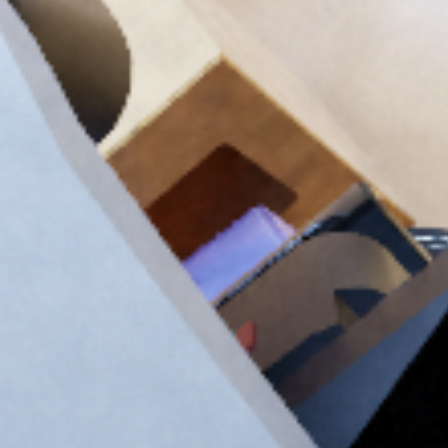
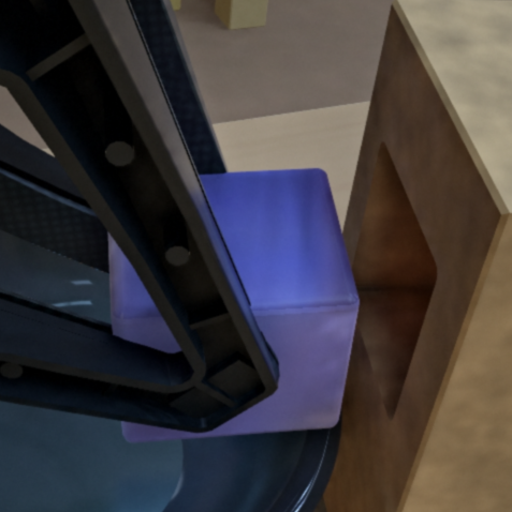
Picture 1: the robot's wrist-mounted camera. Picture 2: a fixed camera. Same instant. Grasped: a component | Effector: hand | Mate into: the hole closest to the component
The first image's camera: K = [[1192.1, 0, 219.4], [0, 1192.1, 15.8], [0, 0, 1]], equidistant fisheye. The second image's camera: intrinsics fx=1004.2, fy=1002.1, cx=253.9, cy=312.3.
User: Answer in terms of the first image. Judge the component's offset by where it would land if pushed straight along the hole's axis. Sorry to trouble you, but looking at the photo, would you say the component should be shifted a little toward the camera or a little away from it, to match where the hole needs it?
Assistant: toward
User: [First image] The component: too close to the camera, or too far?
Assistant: Too far
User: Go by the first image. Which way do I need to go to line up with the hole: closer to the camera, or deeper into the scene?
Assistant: Closer to the camera.
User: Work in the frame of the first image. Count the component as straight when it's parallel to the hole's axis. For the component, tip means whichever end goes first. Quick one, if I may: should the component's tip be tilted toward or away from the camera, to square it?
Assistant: Away
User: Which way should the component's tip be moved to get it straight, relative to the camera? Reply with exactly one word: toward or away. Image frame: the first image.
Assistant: away
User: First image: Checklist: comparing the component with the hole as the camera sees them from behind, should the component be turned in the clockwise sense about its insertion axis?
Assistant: No
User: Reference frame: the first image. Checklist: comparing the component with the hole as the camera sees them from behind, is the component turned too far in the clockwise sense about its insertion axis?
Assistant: Yes
